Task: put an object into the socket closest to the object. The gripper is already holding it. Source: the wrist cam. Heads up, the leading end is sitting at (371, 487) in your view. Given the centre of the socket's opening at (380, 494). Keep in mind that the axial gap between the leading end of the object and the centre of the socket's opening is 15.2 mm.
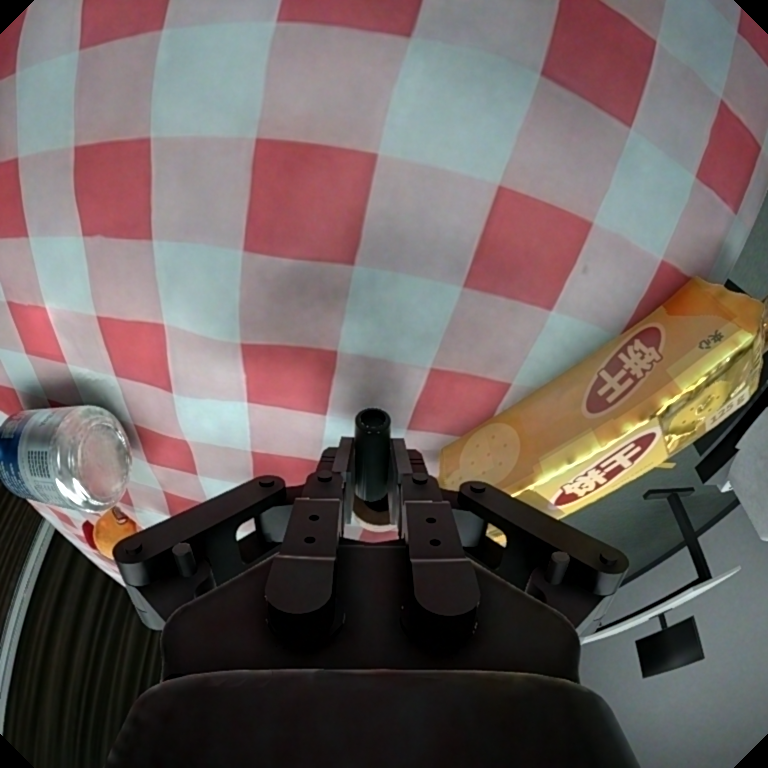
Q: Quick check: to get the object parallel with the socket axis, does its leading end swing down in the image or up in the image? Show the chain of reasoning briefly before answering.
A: Leading end at (371, 487)
30 mm back along its center line: (372, 443)
If it were straight, that would be at (371, 466)
The difference has a component of 24.7 px up in the image
At about 2.35 px/mm, that's 24.7 / 2.35 = 10.5 mm
Its back end leans asin(10.5 / 30) = 20° that way, so its leading end points down in the image
So: Up
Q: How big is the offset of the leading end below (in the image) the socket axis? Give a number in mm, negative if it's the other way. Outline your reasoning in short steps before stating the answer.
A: Leading end at (371, 487), socket at (380, 494)
Gap along the axis ≈ 15.2 mm
Pushed straight in, it lands at (370, 495)
Its miss has a component of 1.3 px down in the image
Scale that way ≈ 1.89 px/mm
Offset = 1.3 / 1.89 = 0.7 mm
So: 0.7
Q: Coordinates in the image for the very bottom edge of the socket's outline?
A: (380, 511)
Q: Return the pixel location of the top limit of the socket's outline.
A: (380, 477)
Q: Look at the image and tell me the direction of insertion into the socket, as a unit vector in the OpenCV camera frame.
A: [-0.04, 0.54, 0.84]
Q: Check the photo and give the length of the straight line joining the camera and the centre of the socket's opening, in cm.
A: 18.3 cm
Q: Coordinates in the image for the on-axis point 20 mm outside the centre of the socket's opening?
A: (381, 483)
